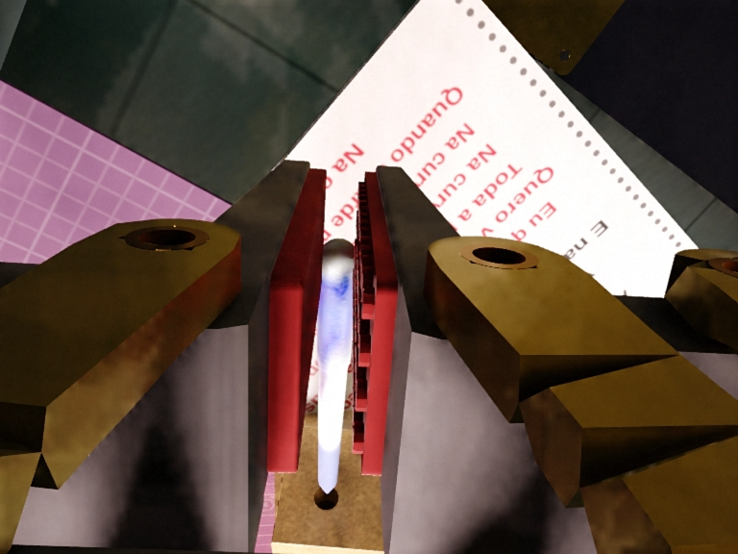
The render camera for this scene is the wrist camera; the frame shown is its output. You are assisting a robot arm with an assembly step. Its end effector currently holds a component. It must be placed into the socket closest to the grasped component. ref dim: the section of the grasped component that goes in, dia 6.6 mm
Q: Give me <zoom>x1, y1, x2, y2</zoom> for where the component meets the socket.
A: <zoom>270, 420, 370, 520</zoom>
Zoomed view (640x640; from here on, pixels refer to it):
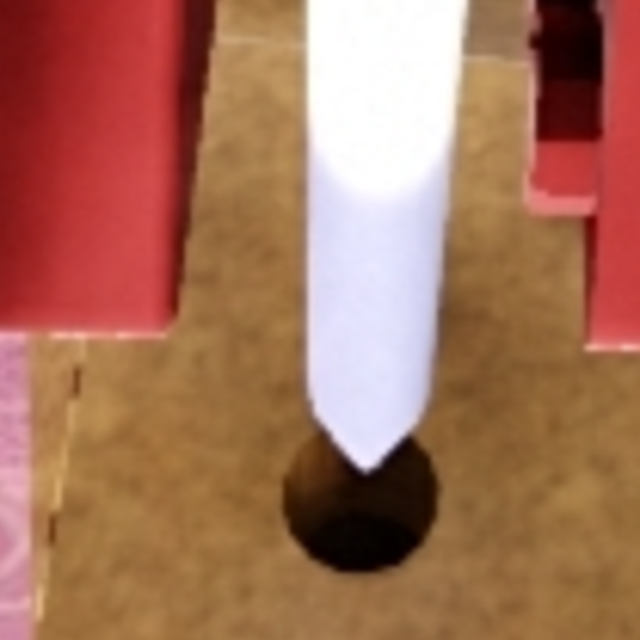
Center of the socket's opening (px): (360, 495)
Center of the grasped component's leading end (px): (366, 455)
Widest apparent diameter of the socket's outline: 160 px
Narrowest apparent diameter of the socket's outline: 152 px
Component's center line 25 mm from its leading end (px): (372, 323)
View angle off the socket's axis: 23°
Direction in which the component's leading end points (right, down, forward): [-0.07, 0.57, 0.82]
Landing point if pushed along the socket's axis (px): (366, 473)
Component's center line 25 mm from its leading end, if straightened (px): (365, 264)
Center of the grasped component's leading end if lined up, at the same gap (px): (360, 476)
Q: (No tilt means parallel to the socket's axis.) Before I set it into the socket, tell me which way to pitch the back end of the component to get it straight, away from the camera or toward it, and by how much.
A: Away from the camera by 8°
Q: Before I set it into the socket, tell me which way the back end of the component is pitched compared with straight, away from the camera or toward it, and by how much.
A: Toward the camera by 8°
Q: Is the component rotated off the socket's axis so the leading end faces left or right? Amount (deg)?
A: 1° left
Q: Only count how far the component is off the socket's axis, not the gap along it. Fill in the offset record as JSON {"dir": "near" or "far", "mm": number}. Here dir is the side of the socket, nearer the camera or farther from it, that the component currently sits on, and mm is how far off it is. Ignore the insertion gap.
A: {"dir": "far", "mm": 1}
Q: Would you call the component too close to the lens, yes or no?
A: No
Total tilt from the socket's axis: 8°
